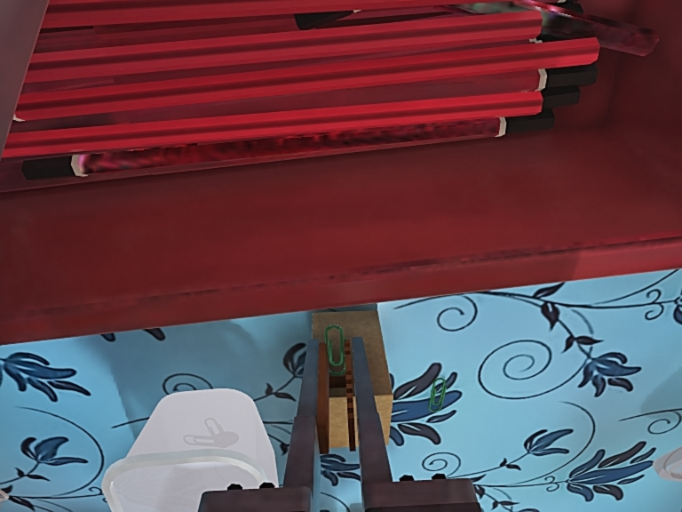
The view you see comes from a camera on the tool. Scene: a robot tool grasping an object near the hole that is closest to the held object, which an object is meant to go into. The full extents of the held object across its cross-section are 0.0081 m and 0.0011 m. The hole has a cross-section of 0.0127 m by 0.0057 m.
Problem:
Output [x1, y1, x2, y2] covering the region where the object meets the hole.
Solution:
[270, 320, 370, 420]
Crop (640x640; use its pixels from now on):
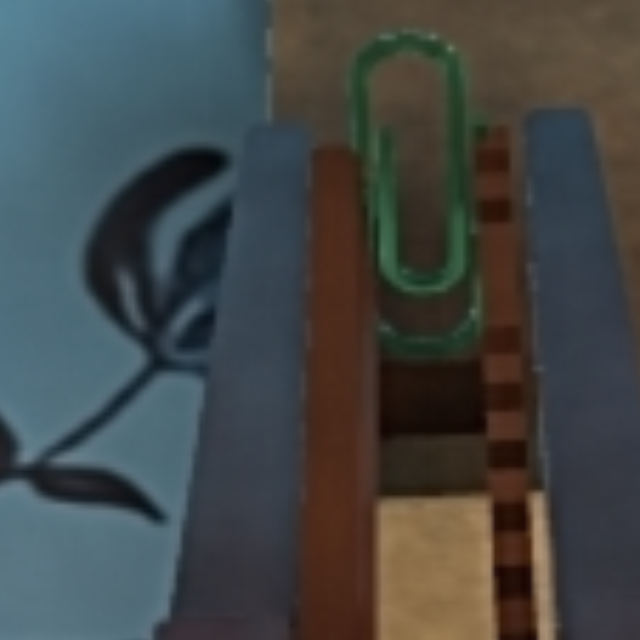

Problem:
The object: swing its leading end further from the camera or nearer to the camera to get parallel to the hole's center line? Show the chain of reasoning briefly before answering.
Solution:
Leading end at [425, 354]
20 mm back along its center line: [421, 143]
If it were straight, that would be at [423, 127]
The difference has a component of 16.3 px nearer to the camera
At about 12.34 px/mm, that's 16.3 / 12.34 = 1.3 mm
Its tail end leans asin(1.3 / 20) = 4° that way, so its leading end points further from the camera
Answer: Nearer

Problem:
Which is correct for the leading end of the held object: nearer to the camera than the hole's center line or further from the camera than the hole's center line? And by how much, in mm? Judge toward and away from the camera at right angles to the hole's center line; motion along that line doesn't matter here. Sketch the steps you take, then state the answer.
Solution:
Leading end at [425, 354], hole at [432, 398]
Gap along the axis ≈ 1.9 mm
Pushed straight in, it lands at [425, 374]
Its miss has a component of 23.7 px further from the camera
Scale that way ≈ 12.65 px/mm
Offset = 23.7 / 12.65 = 1.9 mm
Answer: Further, 1.9 mm

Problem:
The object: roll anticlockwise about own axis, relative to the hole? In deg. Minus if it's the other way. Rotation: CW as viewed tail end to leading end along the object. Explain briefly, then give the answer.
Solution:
Across its leading end, its midline runs from [378, 354] to [472, 353]
Matched to the hole, that would run from [378, 356] to [472, 351]
So it's rolled about 3° clockwise
Answer: -3

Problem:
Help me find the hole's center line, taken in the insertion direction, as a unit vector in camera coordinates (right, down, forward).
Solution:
[0.00, 0.82, 0.57]

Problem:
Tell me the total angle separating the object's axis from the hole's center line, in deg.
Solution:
4°
